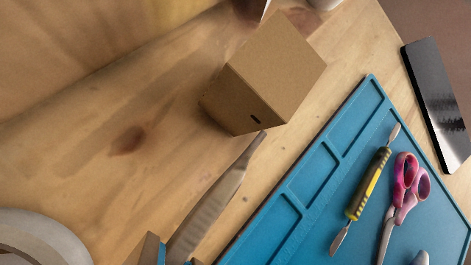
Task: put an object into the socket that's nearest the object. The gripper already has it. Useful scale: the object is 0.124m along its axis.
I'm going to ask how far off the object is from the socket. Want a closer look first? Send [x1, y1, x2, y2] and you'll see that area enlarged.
[220, 80, 320, 180]
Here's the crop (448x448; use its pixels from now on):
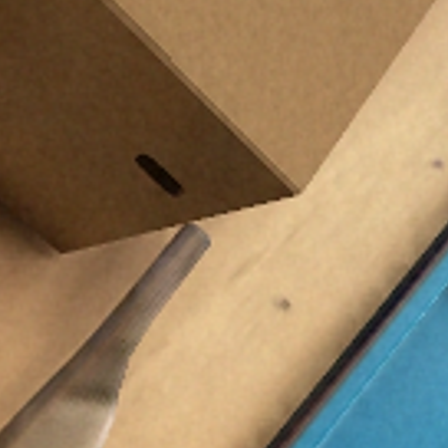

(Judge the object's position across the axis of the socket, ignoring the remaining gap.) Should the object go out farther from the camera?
Yes

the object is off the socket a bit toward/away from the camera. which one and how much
toward, 3 mm

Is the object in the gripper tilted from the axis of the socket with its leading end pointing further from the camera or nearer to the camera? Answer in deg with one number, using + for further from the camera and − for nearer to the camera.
-7.3

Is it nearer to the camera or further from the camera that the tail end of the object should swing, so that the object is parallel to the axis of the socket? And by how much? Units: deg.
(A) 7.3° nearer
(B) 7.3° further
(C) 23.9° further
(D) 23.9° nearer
A
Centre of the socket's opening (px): (160, 175)
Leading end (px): (201, 228)
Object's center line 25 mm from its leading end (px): (53, 426)
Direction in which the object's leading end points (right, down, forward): [0.60, -0.77, 0.19]
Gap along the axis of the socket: 4 mm
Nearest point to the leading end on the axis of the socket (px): (140, 200)
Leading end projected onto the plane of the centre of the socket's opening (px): (220, 202)
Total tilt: 7.4°
